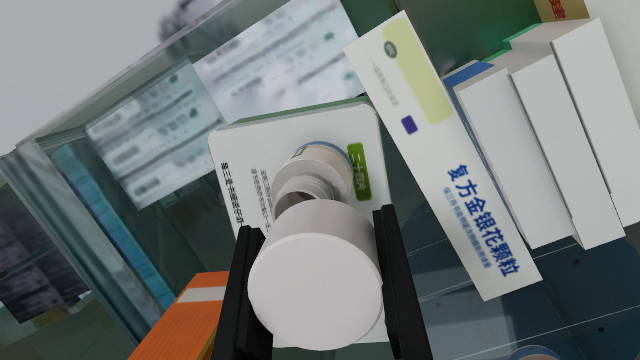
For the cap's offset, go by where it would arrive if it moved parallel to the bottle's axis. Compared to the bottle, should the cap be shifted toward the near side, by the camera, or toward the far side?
Toward the far side, 10.9 mm.
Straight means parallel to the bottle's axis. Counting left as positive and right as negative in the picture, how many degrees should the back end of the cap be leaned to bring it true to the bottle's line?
3°
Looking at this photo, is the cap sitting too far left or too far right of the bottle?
It's sitting too far right.
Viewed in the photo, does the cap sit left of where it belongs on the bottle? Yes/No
No
